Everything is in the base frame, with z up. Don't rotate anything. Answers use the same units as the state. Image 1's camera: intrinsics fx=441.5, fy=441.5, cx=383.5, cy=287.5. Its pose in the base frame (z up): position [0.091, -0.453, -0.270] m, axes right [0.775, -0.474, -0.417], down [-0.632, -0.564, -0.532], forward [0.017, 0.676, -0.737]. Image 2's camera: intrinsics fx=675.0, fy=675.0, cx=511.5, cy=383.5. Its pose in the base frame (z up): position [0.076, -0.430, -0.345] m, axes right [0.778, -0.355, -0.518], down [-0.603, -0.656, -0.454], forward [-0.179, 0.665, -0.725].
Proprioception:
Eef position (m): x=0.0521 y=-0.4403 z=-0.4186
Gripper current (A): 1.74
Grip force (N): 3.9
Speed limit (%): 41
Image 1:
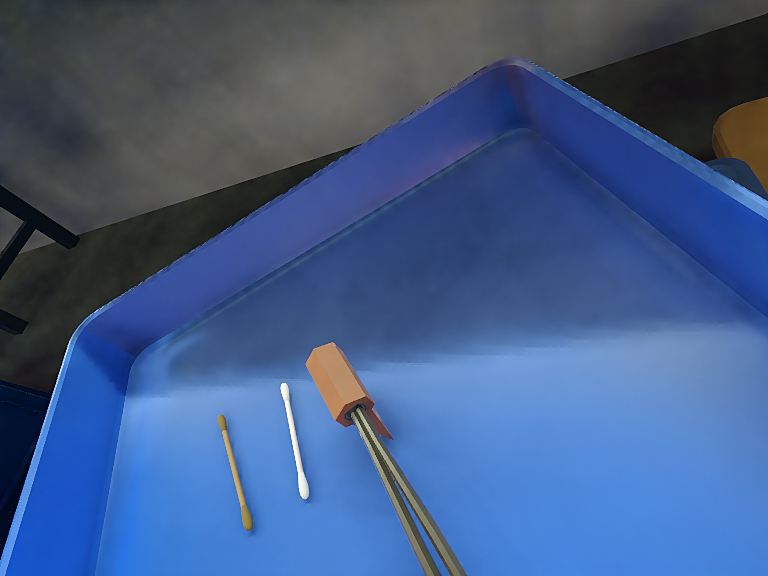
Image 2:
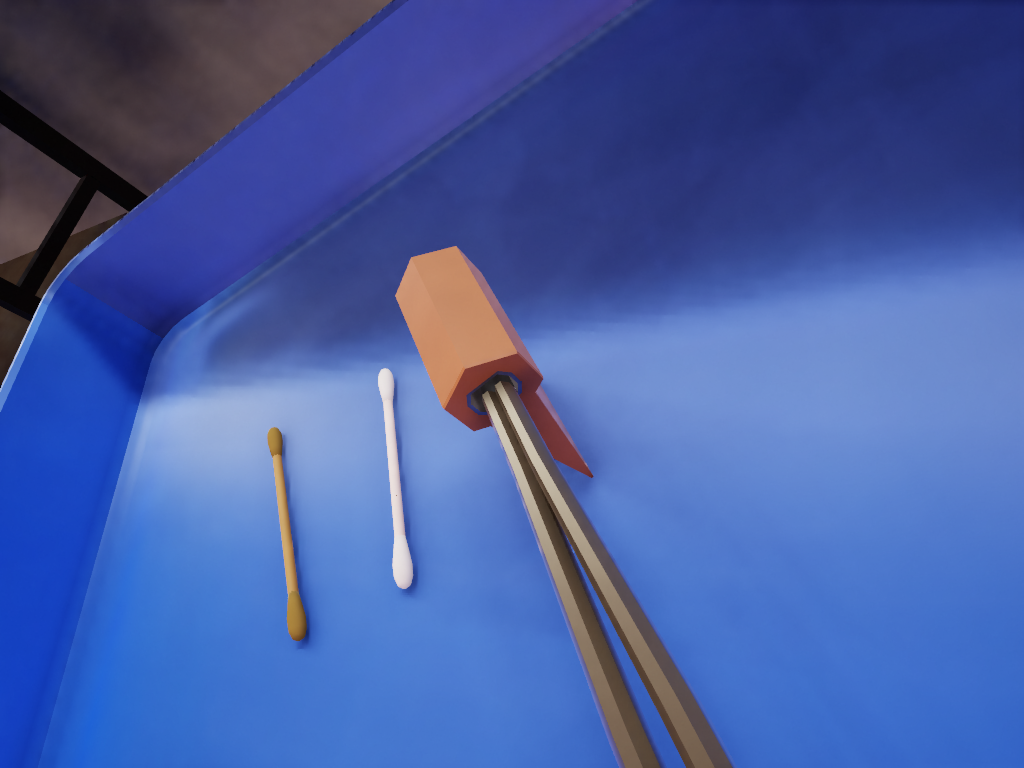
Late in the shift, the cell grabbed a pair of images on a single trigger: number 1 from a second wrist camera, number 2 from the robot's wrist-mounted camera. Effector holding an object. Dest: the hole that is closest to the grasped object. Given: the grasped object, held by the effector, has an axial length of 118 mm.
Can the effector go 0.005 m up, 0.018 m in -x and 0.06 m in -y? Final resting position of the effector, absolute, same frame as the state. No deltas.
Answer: x=0.0341 y=-0.5003 z=-0.4136
